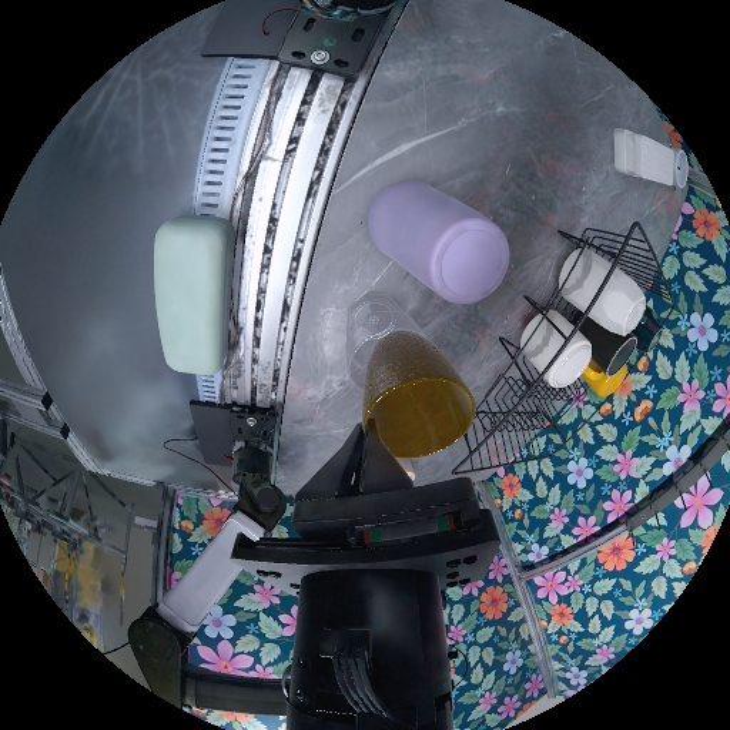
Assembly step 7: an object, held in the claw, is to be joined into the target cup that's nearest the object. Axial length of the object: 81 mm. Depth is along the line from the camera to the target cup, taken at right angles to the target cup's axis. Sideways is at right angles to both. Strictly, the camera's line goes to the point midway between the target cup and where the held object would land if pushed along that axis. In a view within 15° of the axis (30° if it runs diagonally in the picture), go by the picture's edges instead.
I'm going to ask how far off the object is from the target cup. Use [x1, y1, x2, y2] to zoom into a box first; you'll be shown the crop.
[270, 220, 510, 460]
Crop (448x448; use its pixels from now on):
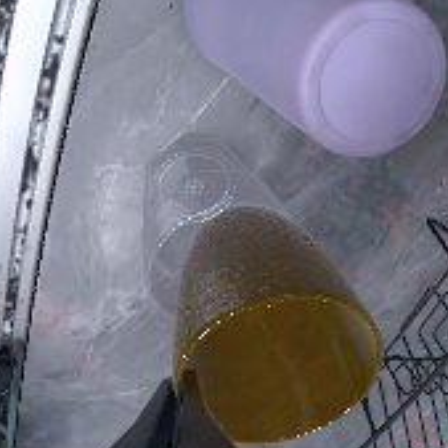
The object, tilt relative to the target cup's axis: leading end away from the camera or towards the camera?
away
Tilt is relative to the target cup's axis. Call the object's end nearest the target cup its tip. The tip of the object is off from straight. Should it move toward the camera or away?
toward
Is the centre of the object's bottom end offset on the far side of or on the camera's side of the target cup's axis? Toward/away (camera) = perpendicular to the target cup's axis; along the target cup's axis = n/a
camera's side
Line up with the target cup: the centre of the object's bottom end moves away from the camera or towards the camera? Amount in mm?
18.7 mm away
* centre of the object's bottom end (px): (243, 251)
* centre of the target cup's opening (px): (227, 271)
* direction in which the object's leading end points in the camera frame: [-0.05, -0.56, 0.82]
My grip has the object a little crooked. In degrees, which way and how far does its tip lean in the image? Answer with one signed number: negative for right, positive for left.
-4°
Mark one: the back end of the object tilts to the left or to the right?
left
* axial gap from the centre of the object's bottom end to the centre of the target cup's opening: 10.6 mm
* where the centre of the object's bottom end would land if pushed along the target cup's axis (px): (237, 237)
